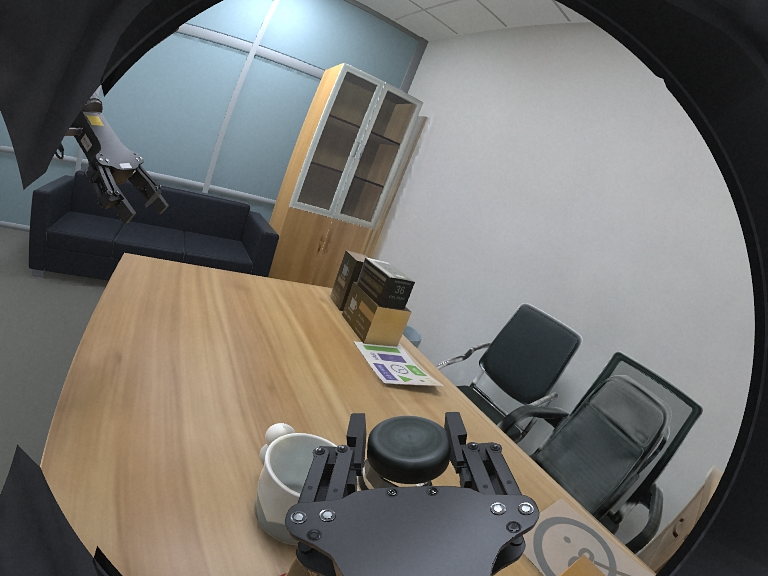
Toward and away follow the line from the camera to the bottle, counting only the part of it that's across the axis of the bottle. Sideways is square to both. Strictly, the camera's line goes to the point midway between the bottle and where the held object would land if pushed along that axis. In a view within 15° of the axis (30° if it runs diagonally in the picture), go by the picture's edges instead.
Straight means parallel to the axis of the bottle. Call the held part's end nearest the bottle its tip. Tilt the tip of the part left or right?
Left
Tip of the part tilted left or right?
Right
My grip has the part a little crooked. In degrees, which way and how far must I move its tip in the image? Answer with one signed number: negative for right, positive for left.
18°
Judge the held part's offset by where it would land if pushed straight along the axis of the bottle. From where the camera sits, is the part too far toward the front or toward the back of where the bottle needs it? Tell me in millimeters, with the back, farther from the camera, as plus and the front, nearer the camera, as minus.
-1.8 mm
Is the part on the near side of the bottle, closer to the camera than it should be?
Yes
